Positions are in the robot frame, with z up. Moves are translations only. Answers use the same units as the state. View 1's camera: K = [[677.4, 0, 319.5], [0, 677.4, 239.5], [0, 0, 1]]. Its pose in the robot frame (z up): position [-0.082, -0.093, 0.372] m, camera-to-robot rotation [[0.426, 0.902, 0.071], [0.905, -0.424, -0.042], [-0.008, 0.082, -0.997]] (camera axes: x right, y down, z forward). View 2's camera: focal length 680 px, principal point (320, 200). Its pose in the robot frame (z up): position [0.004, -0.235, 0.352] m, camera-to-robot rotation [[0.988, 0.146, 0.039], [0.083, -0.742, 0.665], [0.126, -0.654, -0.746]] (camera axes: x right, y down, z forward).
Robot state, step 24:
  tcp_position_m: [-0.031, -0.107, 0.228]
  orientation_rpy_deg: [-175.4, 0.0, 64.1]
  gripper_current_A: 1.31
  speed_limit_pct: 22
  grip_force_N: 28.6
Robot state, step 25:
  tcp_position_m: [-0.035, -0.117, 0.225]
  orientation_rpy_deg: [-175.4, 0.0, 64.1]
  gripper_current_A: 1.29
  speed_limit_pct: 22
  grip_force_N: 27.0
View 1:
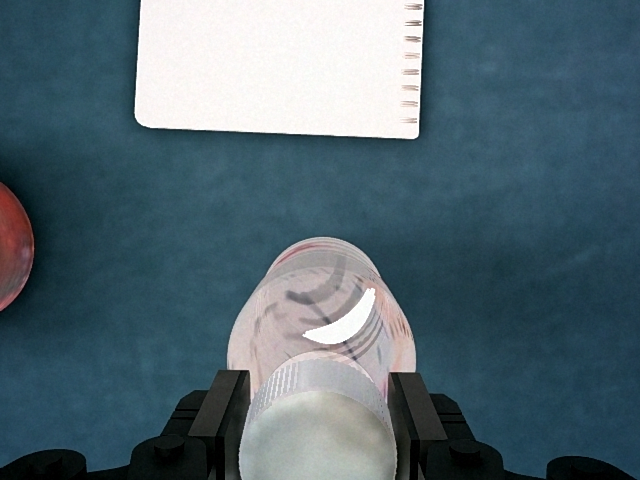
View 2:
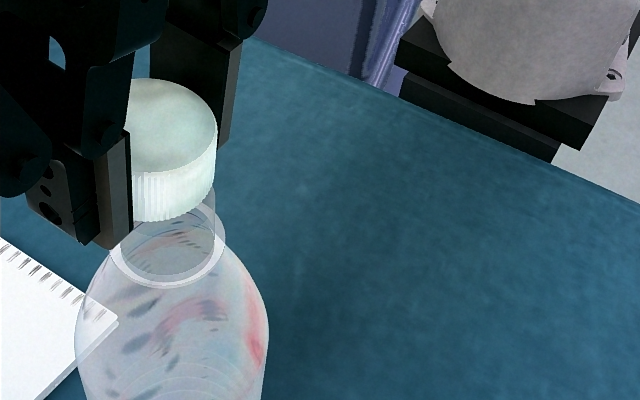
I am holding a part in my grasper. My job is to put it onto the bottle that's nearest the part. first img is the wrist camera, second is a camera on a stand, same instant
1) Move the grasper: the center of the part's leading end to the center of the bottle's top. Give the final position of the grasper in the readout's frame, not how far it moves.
[-0.031, -0.119, 0.201]
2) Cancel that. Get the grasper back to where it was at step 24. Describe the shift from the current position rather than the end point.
[0.004, 0.010, 0.003]
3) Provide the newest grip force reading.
27.0 N
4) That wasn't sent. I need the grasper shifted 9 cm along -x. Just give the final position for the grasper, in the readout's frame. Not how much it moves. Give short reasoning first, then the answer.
Now at [-0.035, -0.117, 0.225]
Move by [-0.090, 0.000, 0.000]
x: -0.035 - 0.090 = -0.125
y: -0.117 + 0.000 = -0.117
z: 0.225 + 0.000 = 0.225
=> [-0.125, -0.117, 0.225]
